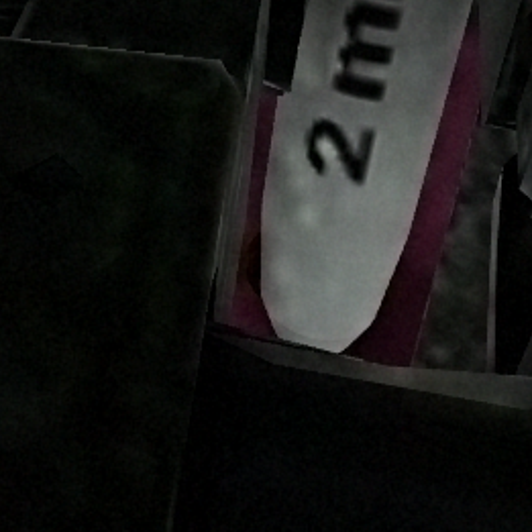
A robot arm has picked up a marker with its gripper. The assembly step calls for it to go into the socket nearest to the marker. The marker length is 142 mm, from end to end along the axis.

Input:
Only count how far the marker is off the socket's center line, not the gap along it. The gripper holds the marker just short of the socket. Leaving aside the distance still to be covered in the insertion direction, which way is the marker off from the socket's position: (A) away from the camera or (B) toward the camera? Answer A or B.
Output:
B
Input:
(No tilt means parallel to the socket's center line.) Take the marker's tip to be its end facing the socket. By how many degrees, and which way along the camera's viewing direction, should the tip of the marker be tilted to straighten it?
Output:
3° away from the camera
